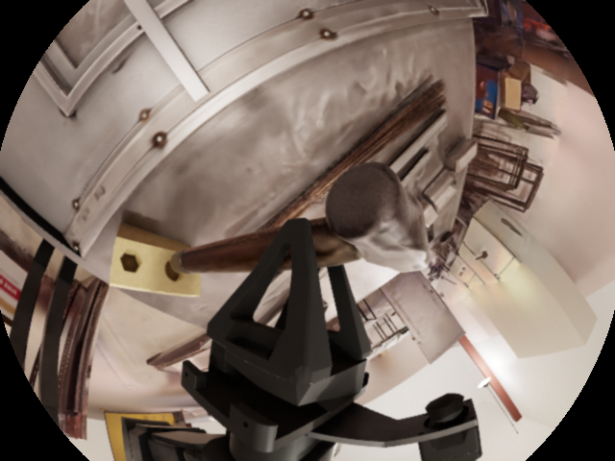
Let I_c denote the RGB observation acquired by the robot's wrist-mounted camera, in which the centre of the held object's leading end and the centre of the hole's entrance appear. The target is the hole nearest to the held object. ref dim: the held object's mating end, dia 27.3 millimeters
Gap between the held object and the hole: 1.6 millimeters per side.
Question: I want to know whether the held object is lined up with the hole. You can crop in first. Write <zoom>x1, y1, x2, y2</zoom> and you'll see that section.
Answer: <zoom>130, 210, 230, 310</zoom>
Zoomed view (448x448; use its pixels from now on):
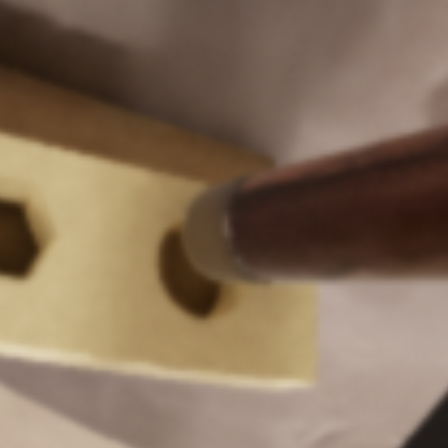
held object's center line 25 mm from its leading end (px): (259, 229)
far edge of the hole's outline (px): (247, 245)
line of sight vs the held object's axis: 23°
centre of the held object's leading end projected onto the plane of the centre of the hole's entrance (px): (201, 244)
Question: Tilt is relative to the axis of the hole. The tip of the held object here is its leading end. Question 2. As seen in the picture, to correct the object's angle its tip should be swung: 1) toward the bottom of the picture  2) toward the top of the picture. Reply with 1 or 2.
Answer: 1
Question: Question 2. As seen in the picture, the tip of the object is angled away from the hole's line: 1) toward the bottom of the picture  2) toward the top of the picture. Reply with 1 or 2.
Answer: 2
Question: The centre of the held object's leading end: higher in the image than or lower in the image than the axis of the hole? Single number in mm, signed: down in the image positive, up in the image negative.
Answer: -6
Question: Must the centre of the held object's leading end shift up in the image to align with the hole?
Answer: no
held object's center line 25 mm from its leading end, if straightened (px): (256, 216)
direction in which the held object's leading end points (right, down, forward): [-0.83, 0.16, 0.54]
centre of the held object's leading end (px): (222, 233)
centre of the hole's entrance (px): (205, 265)
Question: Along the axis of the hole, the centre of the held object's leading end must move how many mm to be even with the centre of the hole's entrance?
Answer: Unclear from this far: roughly 0 to 24 mm. A closer look would settle it.
